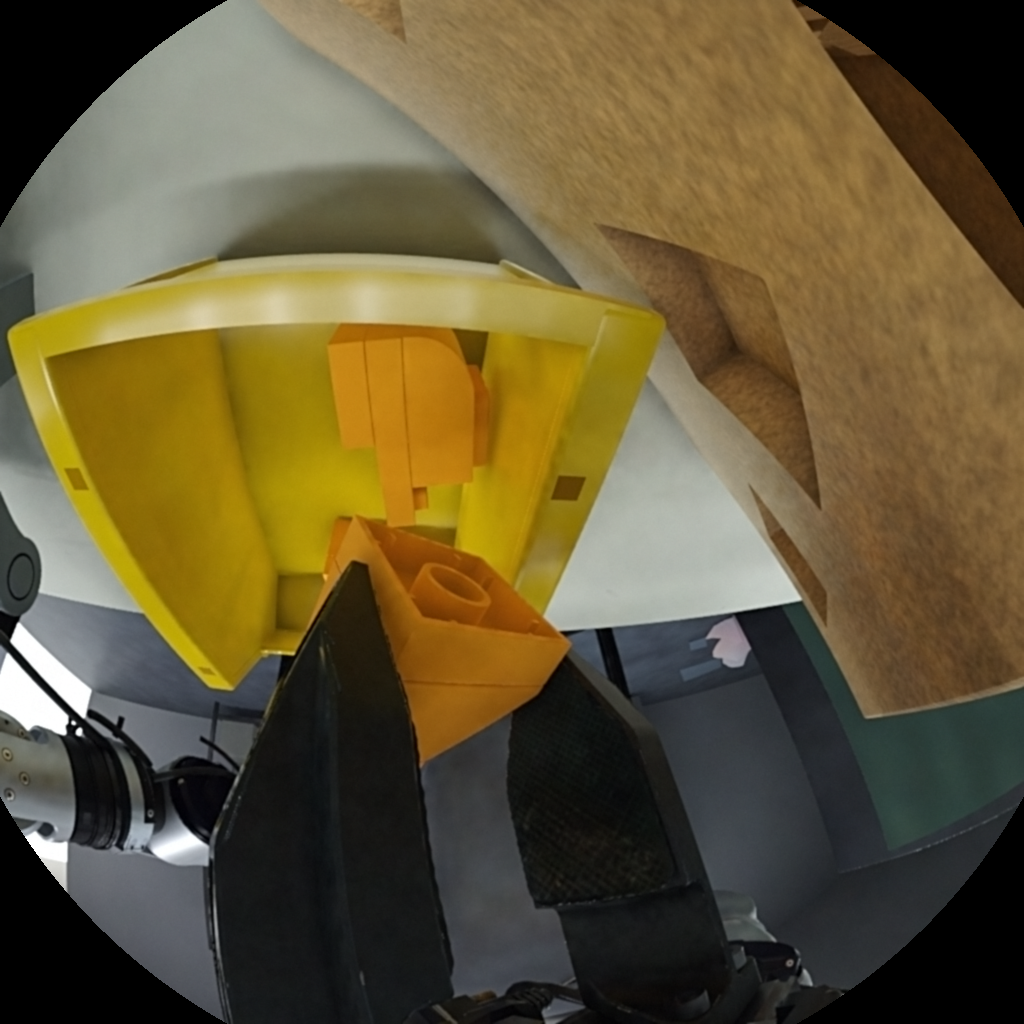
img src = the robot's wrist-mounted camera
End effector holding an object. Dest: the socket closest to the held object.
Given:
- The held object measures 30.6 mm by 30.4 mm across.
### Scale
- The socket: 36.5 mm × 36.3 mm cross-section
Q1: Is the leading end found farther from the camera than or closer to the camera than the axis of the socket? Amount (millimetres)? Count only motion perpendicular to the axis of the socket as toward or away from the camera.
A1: 0.8 mm farther
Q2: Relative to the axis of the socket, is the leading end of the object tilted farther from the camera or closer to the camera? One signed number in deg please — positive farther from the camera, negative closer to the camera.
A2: 15.0
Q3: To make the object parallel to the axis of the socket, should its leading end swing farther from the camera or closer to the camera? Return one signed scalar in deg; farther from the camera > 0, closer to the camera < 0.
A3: -15.0
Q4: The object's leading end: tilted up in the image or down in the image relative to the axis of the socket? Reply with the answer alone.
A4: Up
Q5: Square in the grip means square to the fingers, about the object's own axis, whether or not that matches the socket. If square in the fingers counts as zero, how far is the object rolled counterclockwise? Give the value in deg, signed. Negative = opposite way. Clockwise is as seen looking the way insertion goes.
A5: -9.1
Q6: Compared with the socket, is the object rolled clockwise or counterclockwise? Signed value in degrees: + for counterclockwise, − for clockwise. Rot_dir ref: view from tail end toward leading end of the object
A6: -7.0
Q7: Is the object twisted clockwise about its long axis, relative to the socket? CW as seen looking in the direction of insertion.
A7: Yes
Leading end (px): [459, 579]
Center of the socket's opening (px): [716, 352]
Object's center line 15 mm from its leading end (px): [420, 649]
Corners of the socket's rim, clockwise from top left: [591, 221], [763, 277], [821, 512], [697, 381]
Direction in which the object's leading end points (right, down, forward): [0.50, -0.86, -0.10]
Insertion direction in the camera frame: [0.73, -0.57, -0.38]
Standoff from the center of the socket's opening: 51.0 mm
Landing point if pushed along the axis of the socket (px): [732, 375]
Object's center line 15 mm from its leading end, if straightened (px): [405, 618]
